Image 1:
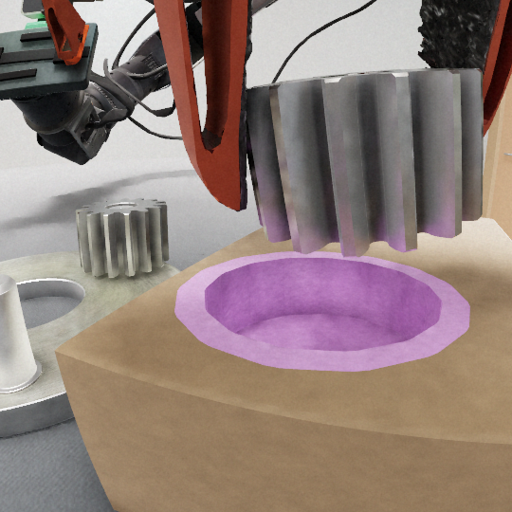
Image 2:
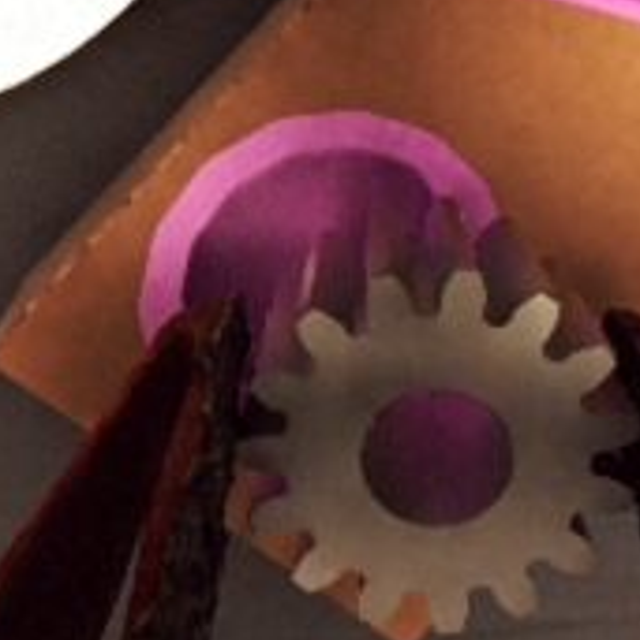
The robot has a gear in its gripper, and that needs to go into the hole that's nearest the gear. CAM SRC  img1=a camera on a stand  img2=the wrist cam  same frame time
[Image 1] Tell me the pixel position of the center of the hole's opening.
[323, 291]
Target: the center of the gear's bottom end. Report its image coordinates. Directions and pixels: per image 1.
[371, 207]
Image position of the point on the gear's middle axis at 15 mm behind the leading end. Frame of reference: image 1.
[364, 130]
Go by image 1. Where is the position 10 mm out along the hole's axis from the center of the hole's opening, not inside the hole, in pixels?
[325, 241]
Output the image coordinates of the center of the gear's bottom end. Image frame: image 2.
[423, 345]
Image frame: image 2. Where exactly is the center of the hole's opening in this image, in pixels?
[336, 297]
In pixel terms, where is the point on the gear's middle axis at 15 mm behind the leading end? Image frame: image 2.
[430, 405]
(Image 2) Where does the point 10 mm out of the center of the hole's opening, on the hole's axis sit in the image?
[350, 322]
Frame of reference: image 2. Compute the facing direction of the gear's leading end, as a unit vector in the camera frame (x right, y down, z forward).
[0.01, -0.18, 0.98]
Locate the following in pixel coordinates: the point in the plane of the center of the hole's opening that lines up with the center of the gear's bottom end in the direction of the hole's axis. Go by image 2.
[391, 303]
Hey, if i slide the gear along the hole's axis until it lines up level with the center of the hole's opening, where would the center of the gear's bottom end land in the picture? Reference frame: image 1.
[364, 288]
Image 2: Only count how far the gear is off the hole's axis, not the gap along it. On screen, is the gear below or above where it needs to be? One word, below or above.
below
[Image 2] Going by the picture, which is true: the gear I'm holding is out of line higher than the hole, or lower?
lower
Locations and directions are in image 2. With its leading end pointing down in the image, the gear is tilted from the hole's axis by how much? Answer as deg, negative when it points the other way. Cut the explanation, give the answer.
-3
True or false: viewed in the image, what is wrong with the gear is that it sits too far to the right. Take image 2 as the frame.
True
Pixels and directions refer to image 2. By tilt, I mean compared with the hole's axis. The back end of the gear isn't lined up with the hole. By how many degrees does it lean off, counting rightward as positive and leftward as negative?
-14°
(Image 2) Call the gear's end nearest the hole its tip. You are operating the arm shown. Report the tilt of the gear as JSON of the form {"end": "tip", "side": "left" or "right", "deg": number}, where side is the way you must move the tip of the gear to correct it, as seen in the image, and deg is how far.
{"end": "tip", "side": "left", "deg": 14}
